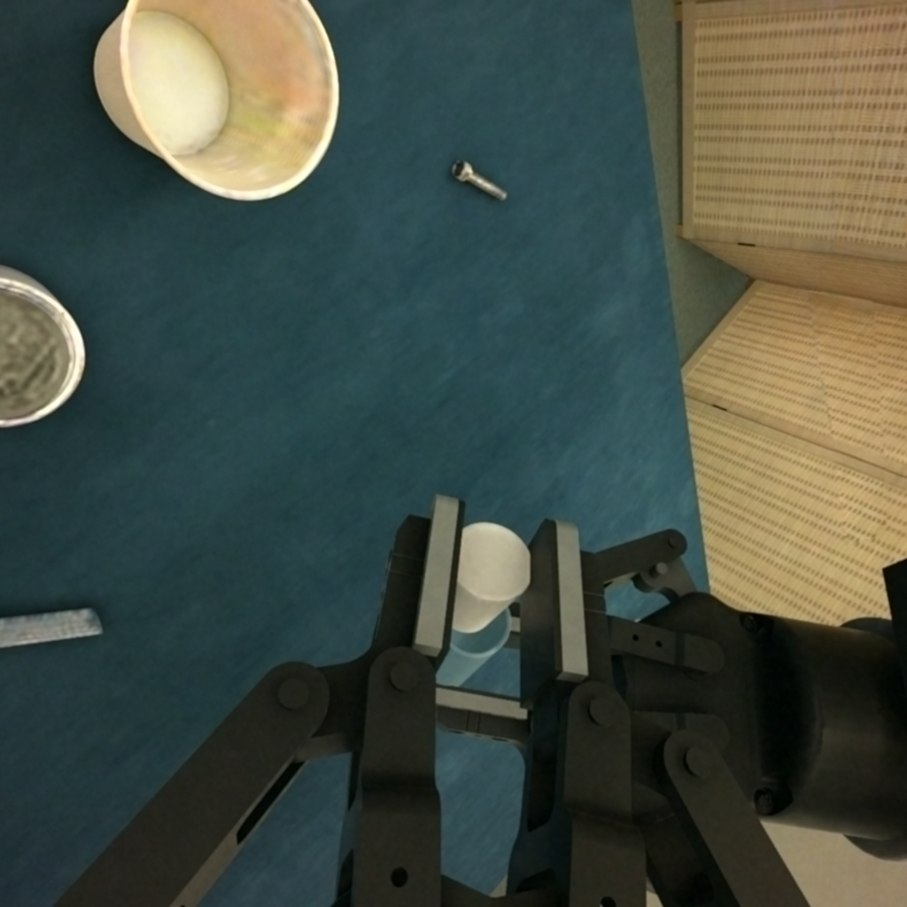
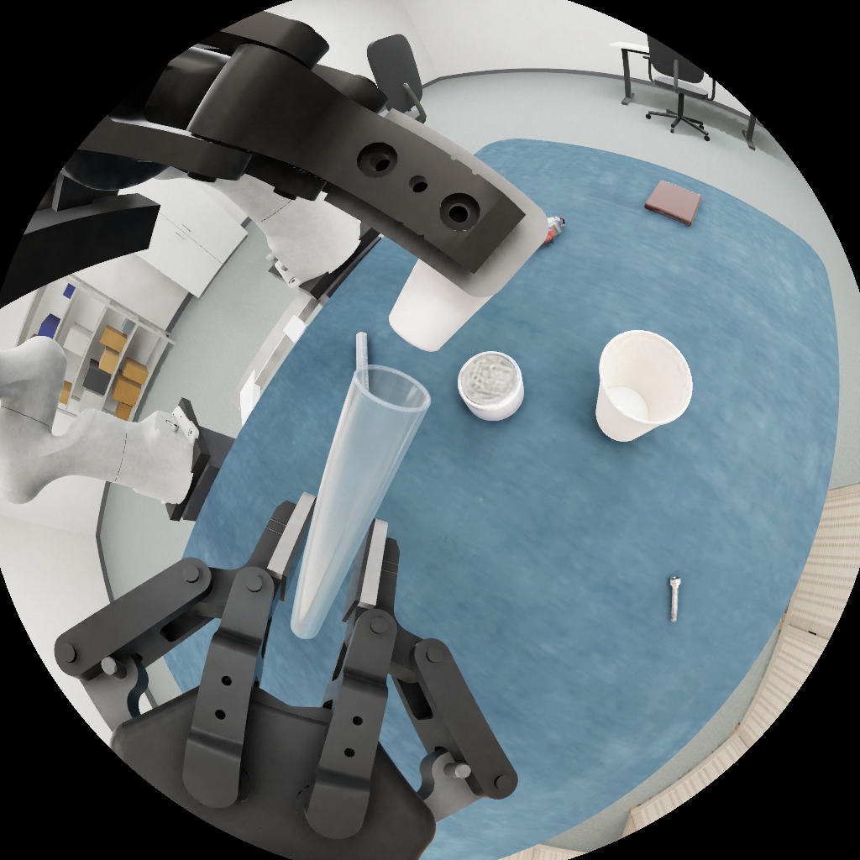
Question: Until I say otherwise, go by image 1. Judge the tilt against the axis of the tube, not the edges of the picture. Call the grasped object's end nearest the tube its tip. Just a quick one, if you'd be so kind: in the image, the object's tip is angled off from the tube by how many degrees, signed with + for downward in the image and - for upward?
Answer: +10.1°

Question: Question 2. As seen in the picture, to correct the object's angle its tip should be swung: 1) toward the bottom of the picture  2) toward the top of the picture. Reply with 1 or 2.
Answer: 2

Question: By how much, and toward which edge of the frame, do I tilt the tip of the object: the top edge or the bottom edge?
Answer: 10.1° toward the top edge

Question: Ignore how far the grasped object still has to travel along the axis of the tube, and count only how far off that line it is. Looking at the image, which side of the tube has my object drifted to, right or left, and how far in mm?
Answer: Left, 5 mm

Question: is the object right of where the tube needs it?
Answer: no

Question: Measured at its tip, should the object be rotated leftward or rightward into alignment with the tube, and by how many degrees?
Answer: Rightward, 5.1°
